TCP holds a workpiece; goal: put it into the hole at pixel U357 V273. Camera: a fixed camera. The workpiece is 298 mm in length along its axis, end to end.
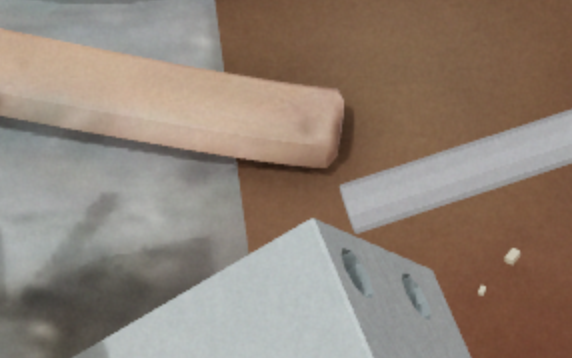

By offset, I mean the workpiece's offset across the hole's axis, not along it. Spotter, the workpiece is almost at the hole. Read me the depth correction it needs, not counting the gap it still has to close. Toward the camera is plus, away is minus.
+6.5 mm

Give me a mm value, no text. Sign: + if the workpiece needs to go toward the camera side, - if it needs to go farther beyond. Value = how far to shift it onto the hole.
6.5

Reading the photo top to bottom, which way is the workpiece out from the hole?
Toward the top

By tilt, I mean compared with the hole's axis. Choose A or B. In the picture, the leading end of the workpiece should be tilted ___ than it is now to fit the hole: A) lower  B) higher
A

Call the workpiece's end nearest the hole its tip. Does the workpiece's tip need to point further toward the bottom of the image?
Yes

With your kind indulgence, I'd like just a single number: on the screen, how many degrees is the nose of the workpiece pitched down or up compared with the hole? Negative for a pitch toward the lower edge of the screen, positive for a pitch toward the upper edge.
+12°

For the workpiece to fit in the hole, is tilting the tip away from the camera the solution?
Yes
